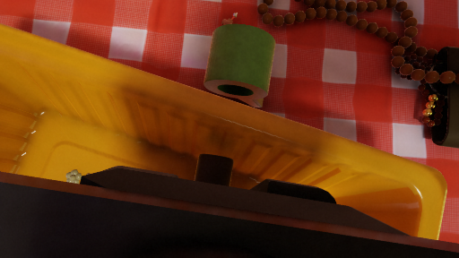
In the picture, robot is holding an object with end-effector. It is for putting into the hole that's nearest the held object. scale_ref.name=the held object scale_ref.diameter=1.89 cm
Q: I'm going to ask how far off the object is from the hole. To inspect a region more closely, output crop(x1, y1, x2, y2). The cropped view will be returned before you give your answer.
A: crop(160, 50, 320, 210)
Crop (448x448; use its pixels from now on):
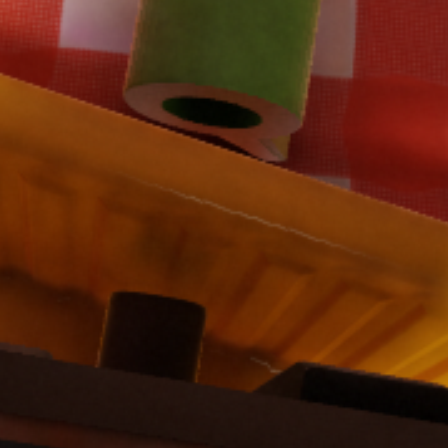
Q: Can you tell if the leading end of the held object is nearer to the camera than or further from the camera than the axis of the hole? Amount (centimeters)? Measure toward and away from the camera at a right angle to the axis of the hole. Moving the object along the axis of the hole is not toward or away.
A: 0.6 cm nearer
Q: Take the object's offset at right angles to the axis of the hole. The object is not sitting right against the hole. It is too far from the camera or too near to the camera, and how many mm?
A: Too near to the camera, by 6 mm.
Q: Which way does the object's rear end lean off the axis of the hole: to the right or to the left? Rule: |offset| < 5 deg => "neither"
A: neither
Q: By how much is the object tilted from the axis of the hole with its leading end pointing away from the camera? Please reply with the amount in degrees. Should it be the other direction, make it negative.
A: 4
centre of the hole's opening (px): (211, 113)
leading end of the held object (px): (159, 298)
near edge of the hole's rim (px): (215, 99)
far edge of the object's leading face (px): (159, 301)
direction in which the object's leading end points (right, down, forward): [0.16, -0.97, 0.17]
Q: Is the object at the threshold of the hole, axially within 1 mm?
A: no
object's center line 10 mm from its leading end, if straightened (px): (150, 350)
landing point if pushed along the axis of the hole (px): (192, 102)
